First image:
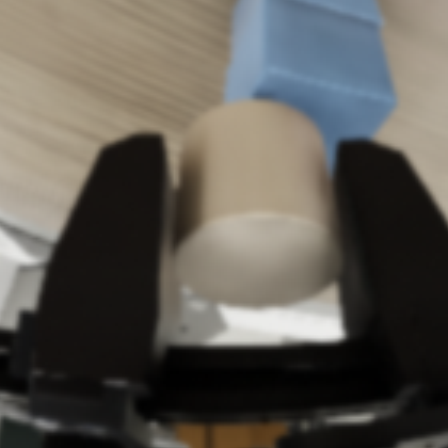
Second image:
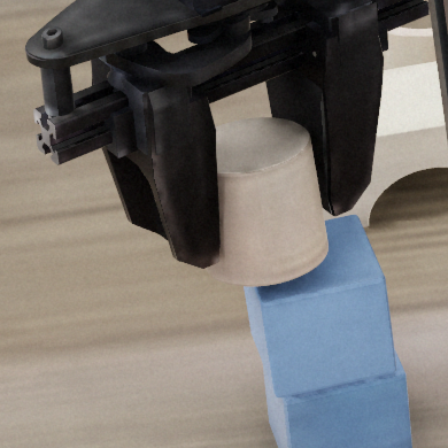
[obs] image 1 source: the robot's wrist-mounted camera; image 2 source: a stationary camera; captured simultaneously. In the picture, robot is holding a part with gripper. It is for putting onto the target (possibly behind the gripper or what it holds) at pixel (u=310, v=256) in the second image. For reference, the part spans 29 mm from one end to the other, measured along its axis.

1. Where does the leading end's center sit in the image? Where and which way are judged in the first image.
(252, 151)

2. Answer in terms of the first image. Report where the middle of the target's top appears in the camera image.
(306, 134)

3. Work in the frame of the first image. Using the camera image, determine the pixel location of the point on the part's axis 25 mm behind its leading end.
(257, 249)

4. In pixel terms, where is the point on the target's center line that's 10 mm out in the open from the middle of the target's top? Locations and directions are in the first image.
(310, 171)

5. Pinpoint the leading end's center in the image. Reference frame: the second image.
(267, 258)

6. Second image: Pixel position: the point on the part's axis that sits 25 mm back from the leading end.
(250, 161)

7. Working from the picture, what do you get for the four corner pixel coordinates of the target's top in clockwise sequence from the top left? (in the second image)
(235, 236), (357, 210), (386, 276), (260, 302)

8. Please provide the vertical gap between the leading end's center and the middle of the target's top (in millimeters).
4.6 mm

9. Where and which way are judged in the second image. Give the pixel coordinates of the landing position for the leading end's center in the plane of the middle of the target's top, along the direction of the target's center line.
(269, 274)

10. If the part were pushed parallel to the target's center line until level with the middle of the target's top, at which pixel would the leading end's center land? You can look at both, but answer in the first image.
(252, 134)

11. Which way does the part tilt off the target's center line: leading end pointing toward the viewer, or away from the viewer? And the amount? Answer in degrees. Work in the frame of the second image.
toward, 8°

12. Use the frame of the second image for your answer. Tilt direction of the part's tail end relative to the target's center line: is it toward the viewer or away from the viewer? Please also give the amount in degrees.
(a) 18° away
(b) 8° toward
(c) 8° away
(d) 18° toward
c

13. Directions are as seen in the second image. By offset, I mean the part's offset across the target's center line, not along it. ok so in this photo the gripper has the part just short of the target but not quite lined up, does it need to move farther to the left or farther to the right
farther to the right

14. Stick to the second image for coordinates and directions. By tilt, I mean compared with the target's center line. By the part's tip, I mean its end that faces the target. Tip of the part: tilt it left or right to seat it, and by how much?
Left by 3°

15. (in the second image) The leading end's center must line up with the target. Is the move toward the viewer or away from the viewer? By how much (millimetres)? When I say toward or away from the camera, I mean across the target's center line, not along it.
away, 5.5 mm

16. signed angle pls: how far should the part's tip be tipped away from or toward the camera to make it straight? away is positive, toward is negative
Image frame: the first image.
-8°

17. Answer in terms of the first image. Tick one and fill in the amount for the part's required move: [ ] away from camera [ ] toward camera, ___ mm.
Away from camera, 0.6 mm

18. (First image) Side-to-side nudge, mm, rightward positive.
11.3 mm

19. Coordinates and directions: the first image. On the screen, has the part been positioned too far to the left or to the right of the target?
It has been positioned too far to the left.
